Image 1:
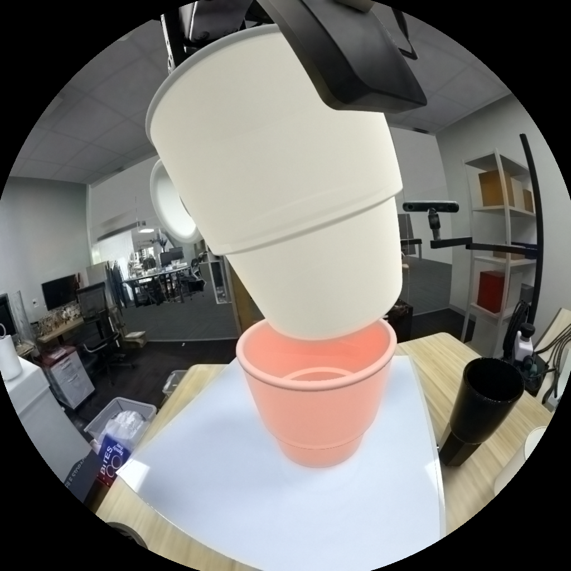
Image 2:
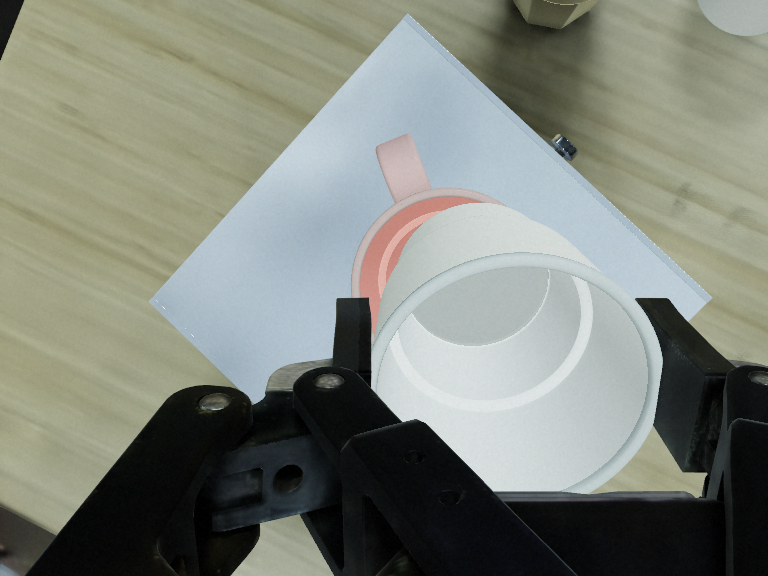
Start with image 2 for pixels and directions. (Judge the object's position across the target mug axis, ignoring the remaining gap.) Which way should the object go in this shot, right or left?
It should go left.

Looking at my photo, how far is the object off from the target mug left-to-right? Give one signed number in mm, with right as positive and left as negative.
+8 mm

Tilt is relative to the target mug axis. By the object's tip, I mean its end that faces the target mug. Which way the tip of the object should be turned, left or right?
It should be turned to the right.

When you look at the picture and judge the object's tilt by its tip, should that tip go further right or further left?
The tip should go further right.

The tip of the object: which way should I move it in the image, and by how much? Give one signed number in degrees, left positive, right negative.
-5°

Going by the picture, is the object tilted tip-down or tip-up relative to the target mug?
tip-up

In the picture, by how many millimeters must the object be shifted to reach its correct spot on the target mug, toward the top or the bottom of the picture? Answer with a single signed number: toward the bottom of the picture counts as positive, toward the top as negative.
+3 mm

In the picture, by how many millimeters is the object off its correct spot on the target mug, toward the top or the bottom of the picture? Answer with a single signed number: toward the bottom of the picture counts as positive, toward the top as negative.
-3 mm
